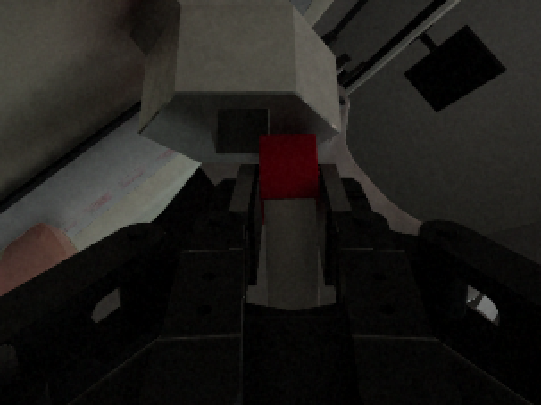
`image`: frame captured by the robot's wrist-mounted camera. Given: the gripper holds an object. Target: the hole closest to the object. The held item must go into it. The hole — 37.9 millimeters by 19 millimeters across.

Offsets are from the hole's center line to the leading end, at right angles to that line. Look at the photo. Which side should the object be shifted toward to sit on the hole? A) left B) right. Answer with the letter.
A
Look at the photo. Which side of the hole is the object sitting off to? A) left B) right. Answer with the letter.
B
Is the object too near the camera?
No
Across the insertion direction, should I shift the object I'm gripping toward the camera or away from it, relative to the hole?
I should shift it toward the camera.
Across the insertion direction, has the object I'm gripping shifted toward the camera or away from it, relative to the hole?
It has shifted away from the camera.
